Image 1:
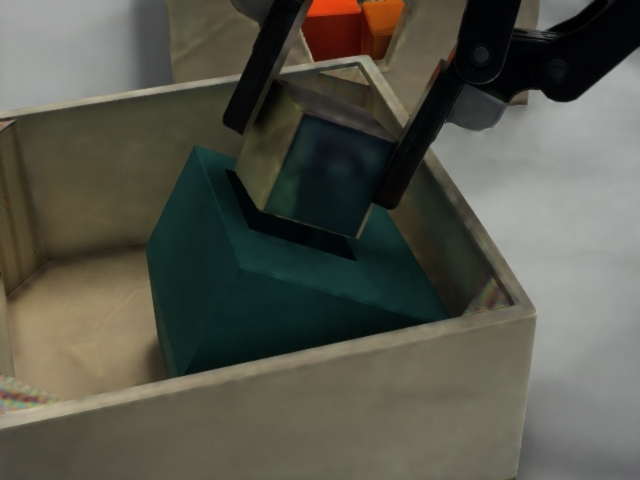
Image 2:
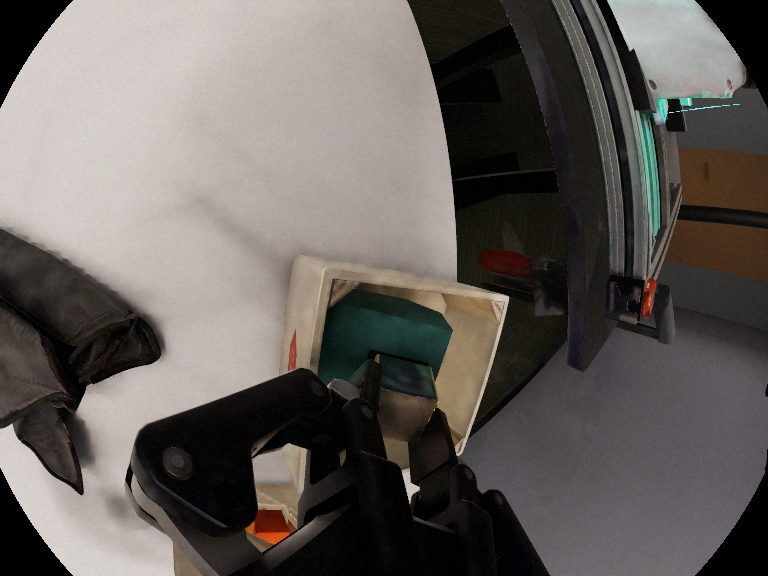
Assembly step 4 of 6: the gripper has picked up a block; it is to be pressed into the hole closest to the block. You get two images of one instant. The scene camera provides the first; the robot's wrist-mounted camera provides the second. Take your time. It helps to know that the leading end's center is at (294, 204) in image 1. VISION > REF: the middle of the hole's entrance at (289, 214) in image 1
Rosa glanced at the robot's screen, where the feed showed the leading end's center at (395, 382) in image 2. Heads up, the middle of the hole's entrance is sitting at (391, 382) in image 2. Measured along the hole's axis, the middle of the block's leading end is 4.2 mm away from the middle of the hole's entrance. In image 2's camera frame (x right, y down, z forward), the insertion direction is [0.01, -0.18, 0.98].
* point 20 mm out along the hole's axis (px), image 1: (323, 151)
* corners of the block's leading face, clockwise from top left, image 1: (232, 169), (327, 199), (359, 241), (257, 211)
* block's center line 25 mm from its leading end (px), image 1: (331, 118)
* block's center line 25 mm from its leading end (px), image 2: (397, 414)
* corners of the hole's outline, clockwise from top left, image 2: (369, 349), (429, 362), (411, 412), (355, 400)
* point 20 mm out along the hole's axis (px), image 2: (392, 402)
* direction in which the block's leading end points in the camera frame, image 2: [0.01, -0.30, 0.95]
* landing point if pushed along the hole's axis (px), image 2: (395, 378)
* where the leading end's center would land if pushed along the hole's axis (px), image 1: (287, 217)
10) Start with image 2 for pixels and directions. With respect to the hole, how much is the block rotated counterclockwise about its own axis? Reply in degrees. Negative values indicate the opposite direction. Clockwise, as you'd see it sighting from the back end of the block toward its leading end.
-2
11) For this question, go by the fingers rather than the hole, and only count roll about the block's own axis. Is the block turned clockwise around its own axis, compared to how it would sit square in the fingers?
no
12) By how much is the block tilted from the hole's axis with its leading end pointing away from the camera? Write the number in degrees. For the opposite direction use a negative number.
-7
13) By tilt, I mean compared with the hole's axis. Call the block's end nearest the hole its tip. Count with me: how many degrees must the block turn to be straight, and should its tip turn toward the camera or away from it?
7 degrees, away from the camera.
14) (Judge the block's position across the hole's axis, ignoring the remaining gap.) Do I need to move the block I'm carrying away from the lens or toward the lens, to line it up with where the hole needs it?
I need to move it away from the lens.
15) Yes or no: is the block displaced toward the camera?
Yes
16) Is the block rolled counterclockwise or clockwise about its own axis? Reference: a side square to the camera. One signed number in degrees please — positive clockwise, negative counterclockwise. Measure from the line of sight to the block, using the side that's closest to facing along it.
20
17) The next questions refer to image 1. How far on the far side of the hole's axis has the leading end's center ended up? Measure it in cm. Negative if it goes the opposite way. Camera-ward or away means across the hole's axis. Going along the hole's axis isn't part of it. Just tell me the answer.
-0.3
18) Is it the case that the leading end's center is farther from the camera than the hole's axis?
no
